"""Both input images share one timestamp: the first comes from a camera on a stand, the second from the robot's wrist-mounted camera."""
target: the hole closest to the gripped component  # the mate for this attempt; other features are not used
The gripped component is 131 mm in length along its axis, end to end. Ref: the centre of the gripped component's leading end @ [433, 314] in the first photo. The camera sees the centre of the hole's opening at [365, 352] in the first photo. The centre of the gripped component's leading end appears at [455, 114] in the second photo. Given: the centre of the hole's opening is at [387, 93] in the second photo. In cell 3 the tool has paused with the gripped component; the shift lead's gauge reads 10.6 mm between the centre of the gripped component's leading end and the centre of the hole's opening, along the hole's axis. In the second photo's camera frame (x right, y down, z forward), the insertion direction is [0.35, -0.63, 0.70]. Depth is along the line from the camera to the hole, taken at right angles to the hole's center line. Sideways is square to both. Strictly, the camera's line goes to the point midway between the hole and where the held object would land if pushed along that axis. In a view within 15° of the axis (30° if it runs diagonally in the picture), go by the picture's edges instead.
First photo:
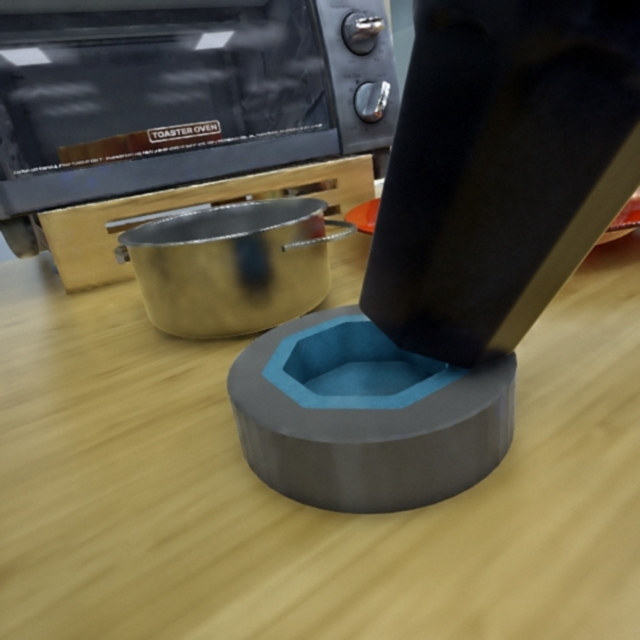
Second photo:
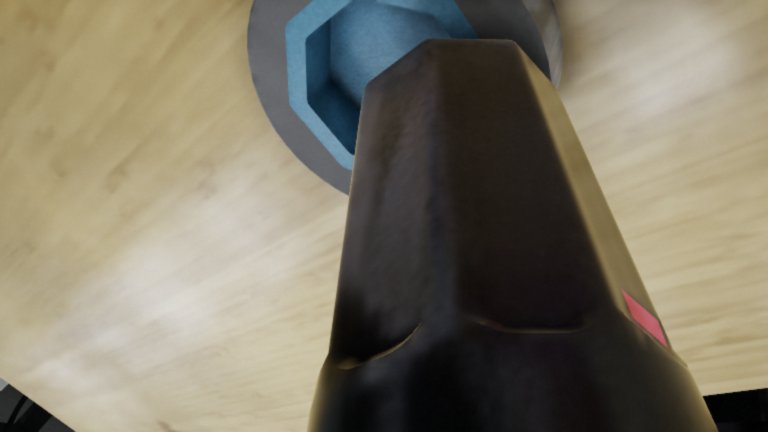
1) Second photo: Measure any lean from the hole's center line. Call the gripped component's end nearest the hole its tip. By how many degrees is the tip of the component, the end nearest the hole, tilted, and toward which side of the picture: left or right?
24° to the left
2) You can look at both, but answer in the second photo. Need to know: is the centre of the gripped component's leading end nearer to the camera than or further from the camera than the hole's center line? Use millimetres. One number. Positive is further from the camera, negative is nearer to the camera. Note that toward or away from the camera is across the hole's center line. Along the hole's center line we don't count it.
-13.4
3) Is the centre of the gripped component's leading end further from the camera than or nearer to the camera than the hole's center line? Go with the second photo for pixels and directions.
Nearer
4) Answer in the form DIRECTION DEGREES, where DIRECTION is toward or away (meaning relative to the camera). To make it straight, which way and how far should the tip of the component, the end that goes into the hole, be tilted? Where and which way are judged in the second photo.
away 2
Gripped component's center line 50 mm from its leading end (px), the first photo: [499, 166]
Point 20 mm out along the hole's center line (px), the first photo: [359, 297]
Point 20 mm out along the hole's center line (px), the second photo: [362, 127]
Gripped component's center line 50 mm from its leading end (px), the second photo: [477, 273]
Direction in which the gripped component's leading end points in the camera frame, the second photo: [-0.02, -0.80, 0.60]
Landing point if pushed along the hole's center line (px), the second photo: [464, 95]
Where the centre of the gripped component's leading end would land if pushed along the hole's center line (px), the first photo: [434, 343]
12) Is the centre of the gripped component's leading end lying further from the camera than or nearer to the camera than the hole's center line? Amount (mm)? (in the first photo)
Further, 3.8 mm
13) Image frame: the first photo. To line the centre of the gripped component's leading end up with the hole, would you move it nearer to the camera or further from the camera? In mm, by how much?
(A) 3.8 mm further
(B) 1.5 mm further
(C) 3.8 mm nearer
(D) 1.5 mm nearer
C
